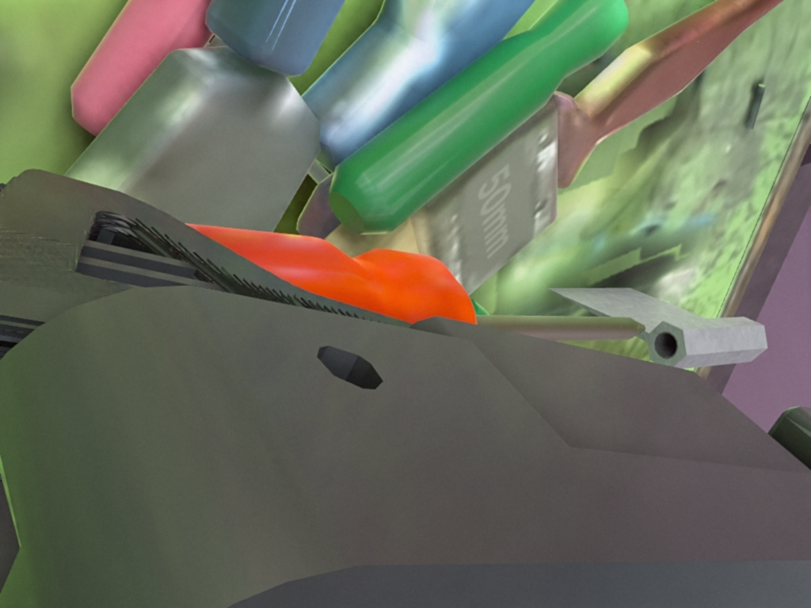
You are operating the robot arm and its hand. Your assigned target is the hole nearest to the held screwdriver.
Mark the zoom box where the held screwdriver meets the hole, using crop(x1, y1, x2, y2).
crop(570, 270, 710, 410)
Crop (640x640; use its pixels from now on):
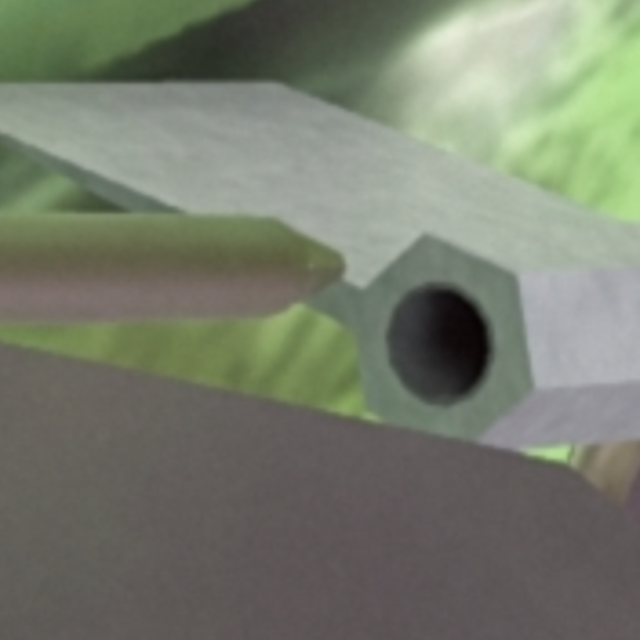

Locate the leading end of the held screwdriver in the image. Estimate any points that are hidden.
(331, 266)

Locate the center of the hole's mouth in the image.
(440, 343)

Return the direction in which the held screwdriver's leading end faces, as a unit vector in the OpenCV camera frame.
[0.64, 0.01, 0.77]

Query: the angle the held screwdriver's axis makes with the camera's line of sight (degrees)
25

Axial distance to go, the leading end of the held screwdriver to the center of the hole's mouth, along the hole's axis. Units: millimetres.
11.0 mm

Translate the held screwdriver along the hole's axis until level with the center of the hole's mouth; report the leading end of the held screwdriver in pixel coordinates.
(437, 260)

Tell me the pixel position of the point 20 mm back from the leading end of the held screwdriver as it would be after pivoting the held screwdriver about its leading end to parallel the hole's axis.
(124, 276)

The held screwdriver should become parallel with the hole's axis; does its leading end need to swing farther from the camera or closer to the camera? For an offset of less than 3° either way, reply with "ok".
Closer

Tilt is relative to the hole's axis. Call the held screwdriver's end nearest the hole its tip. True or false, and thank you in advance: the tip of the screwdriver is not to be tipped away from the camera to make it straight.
True

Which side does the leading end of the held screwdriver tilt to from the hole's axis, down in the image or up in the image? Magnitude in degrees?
1° down
